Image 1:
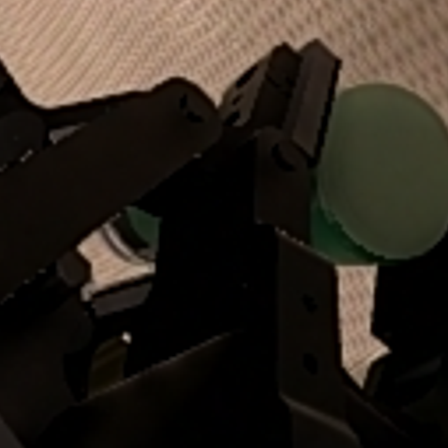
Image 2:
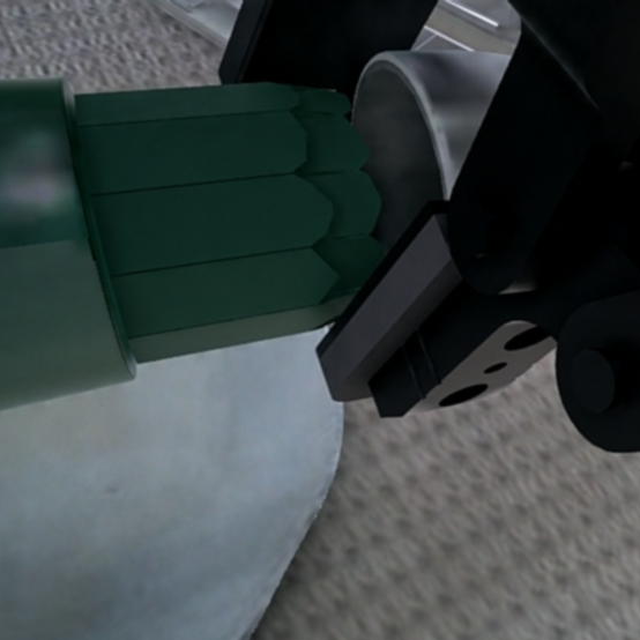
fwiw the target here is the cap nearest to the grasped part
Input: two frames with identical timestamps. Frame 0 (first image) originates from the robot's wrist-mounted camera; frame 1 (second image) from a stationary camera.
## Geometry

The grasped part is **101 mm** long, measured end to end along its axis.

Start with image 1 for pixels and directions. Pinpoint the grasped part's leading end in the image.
(172, 199)
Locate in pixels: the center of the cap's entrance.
(165, 201)
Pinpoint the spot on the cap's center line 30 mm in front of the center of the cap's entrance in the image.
(202, 191)
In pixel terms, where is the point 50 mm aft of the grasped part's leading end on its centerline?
(261, 188)
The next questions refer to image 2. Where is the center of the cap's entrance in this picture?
(396, 195)
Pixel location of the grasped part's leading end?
(357, 201)
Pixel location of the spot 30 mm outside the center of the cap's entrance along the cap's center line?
(167, 225)
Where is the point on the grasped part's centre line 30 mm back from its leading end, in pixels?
(115, 232)
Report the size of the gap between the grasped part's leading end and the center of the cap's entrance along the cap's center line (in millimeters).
5.7 mm
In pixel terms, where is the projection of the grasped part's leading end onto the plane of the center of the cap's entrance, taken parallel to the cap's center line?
(396, 196)
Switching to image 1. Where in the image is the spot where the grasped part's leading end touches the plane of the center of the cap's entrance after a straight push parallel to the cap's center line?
(165, 201)
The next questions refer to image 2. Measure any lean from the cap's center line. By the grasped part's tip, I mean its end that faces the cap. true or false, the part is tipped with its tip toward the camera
true
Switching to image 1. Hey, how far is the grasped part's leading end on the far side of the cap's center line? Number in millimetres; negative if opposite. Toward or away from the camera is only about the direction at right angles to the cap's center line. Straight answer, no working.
0.2
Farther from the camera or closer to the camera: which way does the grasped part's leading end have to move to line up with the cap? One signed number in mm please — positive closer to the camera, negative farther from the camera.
0.2
